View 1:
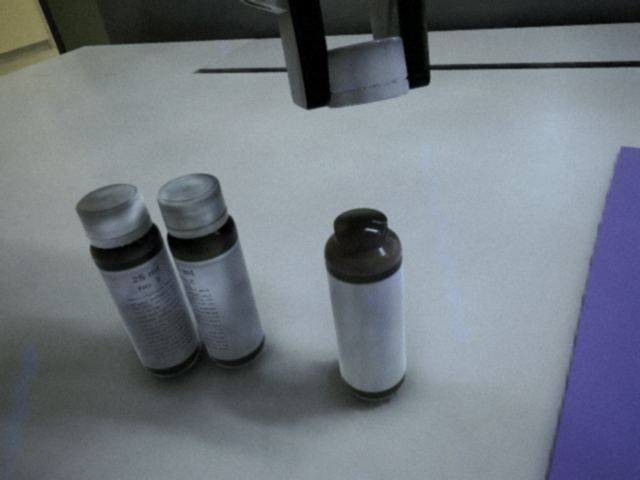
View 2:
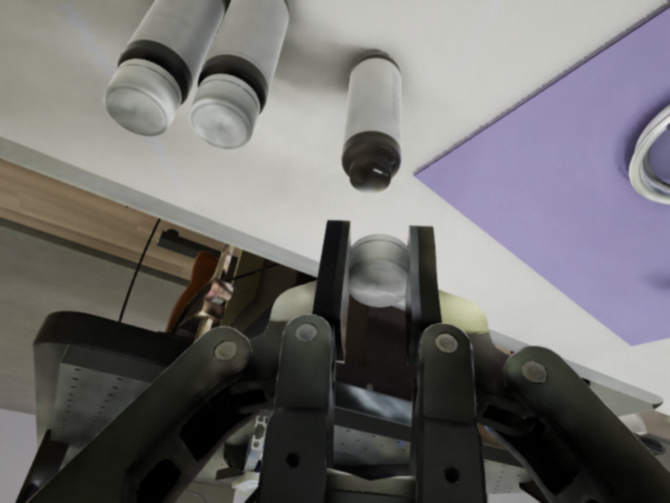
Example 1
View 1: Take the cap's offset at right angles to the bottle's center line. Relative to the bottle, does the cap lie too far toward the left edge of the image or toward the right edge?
It lies too far toward the right edge.
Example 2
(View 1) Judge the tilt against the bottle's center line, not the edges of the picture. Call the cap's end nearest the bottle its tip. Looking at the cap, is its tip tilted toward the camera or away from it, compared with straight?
toward
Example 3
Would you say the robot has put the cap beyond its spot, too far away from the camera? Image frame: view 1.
Yes
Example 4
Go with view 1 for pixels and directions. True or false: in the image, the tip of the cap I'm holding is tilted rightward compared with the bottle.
True
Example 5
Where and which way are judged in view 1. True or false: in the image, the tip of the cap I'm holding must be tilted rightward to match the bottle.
False
